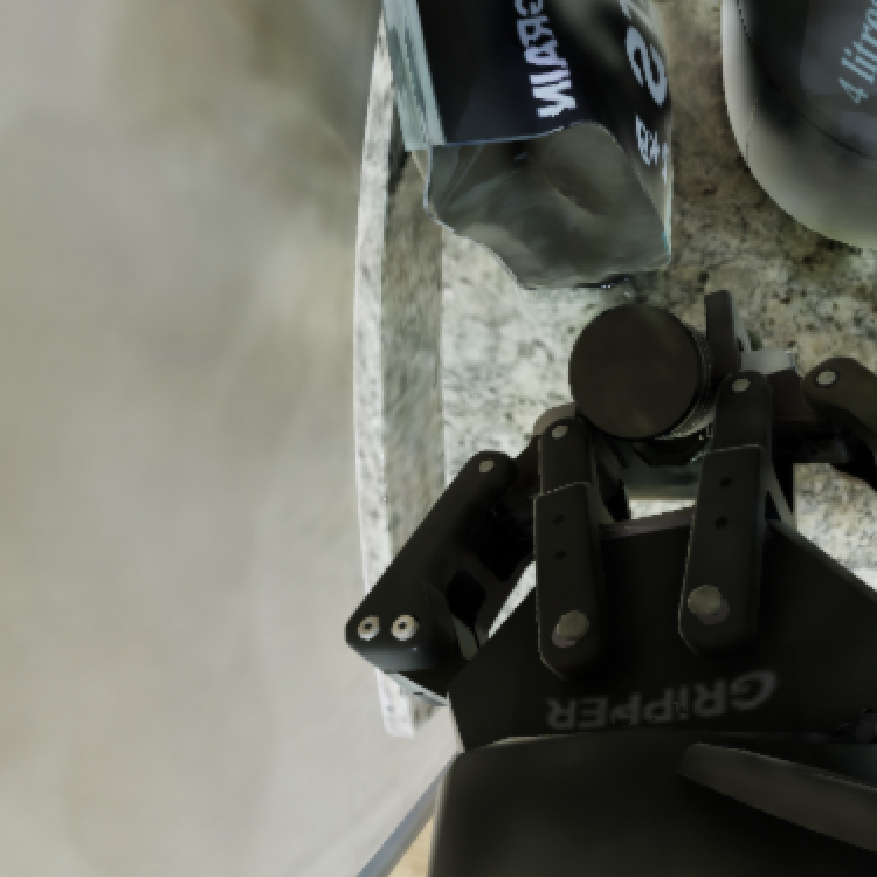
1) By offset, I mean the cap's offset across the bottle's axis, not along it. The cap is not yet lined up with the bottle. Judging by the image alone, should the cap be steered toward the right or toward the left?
Toward the left
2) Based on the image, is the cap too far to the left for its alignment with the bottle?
No
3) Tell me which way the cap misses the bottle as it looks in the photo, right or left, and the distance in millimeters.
Right, 2 millimeters
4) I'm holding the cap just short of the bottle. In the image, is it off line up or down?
up
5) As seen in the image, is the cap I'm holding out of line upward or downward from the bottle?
upward
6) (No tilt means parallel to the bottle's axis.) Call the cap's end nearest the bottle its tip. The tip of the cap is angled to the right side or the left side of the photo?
It is angled to the right side.
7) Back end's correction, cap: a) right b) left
a
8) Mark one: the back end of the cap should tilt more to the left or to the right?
right
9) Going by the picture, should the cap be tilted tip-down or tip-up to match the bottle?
tip-up
